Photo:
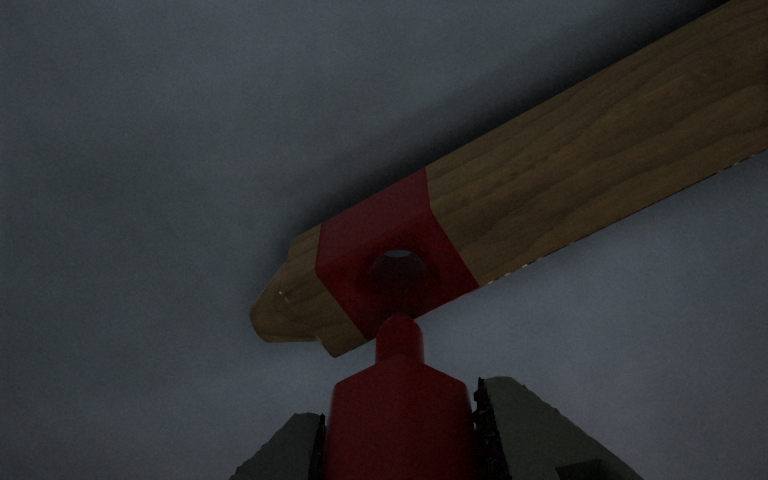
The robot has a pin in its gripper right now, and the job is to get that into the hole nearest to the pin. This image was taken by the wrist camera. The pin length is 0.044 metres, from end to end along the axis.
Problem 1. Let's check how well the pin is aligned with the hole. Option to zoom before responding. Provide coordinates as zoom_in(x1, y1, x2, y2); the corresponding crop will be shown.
zoom_in(290, 170, 560, 440)
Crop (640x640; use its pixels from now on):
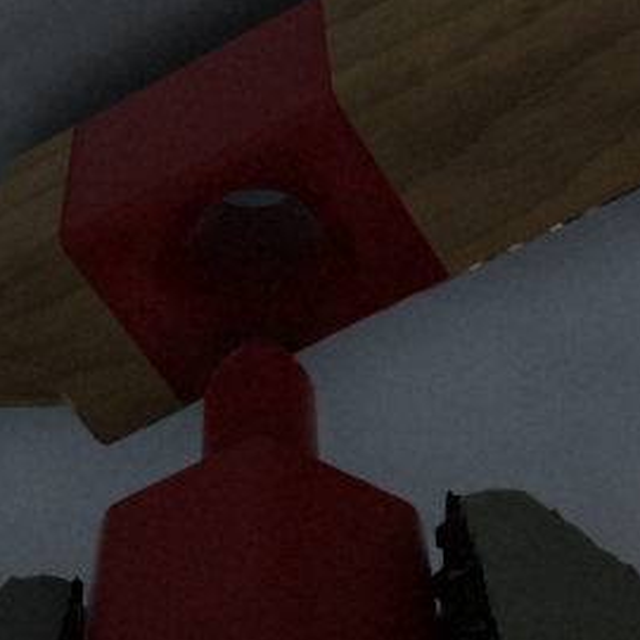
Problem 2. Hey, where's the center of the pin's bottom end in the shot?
(259, 355)
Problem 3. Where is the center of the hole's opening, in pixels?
(257, 263)
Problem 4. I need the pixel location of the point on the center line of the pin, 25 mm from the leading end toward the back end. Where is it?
(261, 611)
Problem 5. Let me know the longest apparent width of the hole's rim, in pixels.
181 px
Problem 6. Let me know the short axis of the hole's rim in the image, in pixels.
150 px
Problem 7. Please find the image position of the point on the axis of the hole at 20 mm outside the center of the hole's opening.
(265, 470)
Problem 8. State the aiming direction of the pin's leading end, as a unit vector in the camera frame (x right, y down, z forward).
[0.02, -0.43, 0.90]
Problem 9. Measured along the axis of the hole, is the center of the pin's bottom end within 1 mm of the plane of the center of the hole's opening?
yes
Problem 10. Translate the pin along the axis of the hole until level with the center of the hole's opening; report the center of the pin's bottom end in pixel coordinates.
(259, 350)
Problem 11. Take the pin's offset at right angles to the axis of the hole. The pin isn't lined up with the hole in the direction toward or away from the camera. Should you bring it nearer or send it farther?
Nearer
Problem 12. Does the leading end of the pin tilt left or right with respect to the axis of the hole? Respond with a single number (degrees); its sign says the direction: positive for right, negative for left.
+0.9
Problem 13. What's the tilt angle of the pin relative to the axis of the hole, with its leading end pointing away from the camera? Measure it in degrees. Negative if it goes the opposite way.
+4.5
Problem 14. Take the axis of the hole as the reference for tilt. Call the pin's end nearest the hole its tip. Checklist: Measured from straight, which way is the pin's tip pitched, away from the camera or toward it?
The tip is pitched 4.5° away from the camera.
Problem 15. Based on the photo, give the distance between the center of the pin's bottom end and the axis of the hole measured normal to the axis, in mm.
6.8 mm
